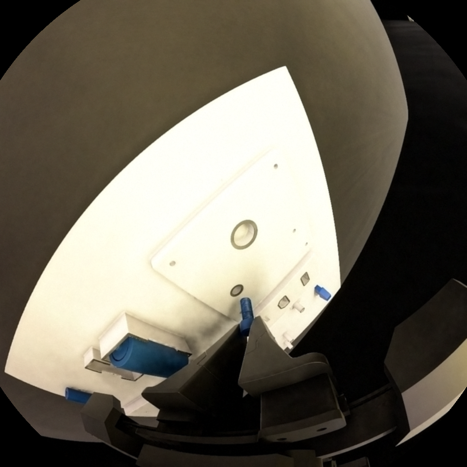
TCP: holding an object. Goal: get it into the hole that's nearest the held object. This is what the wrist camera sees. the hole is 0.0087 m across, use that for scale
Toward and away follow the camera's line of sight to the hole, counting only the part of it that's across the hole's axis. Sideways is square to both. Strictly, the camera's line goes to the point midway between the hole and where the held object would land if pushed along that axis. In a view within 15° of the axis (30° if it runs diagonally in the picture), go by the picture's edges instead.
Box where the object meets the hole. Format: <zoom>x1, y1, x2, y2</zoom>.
<zoom>200, 270, 300, 370</zoom>
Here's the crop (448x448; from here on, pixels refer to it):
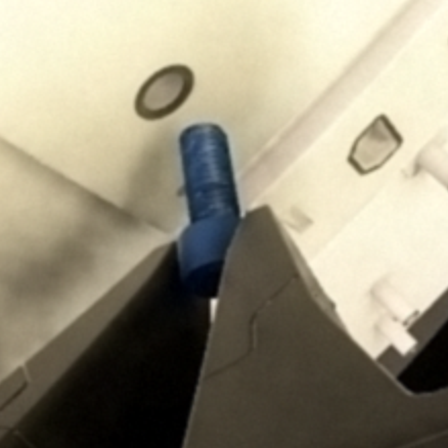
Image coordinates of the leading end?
(202,137)
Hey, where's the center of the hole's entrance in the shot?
(164,92)
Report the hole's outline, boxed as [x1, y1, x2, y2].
[143, 73, 185, 112]
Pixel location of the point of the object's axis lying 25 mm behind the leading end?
(222,261)
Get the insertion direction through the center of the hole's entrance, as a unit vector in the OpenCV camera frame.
[-0.52, -0.39, 0.76]
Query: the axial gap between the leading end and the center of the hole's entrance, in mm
13 mm
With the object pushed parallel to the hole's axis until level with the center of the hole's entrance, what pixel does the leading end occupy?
(161,92)
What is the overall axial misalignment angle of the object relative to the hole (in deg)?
27.2°
